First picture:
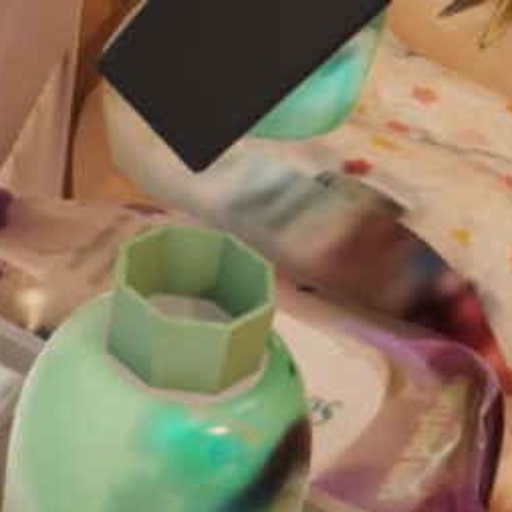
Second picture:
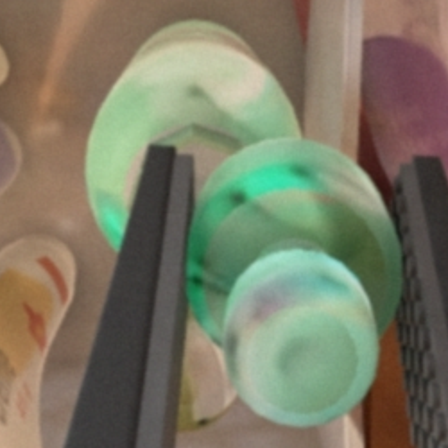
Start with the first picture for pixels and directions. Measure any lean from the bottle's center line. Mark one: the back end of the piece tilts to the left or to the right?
right

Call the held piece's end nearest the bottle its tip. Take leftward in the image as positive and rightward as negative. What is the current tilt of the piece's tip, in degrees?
3°

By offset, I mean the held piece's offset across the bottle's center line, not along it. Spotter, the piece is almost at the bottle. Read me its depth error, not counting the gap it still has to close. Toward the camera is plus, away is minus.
-15.6 mm

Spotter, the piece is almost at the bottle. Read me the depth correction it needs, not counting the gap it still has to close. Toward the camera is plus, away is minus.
+15.6 mm

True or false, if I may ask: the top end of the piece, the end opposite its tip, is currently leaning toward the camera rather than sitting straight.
True

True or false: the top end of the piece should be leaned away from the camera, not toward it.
True

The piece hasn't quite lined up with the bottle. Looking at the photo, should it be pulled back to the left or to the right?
It should be pulled back to the left.

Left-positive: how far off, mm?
-2.5 mm
